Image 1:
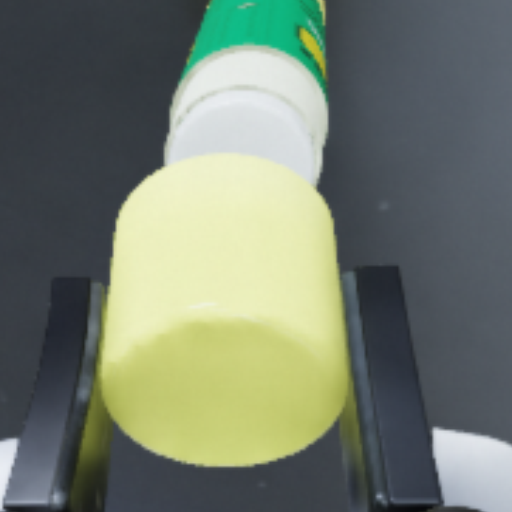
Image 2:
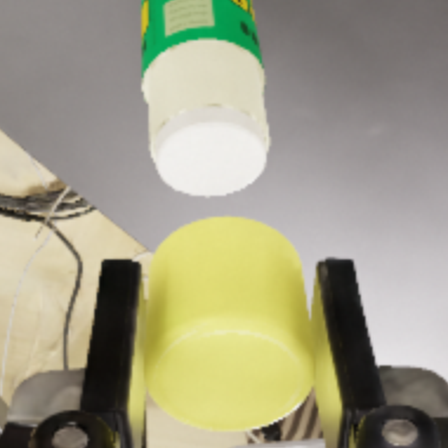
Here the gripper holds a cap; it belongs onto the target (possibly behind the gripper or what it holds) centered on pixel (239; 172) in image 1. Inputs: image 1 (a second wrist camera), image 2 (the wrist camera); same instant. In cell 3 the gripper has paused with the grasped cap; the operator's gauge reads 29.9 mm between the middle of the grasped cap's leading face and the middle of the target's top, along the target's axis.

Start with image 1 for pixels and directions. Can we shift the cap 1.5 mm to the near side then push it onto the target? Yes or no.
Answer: No. That move goes the wrong way. Tilt the cap's tail end 6° left and 15° to the near side, pivoting on its leading end. Shift the cap 1.5 mm to the far side. Then guide it straight on.

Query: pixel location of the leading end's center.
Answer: (223, 240)

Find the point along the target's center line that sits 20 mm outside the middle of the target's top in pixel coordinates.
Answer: (231, 222)

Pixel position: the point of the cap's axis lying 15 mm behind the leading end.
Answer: (223, 316)

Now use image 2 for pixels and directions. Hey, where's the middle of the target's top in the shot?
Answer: (211, 162)

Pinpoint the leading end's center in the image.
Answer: (225, 277)

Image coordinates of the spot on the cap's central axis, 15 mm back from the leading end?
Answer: (227, 327)

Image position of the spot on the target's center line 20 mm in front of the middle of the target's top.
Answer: (219, 234)

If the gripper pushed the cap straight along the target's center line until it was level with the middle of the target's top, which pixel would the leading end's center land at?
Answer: (213, 167)

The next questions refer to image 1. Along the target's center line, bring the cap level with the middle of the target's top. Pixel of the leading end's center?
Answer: (236, 164)

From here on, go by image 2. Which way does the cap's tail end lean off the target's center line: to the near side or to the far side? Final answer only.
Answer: Near side

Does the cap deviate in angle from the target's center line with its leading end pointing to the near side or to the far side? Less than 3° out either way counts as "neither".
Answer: Far side
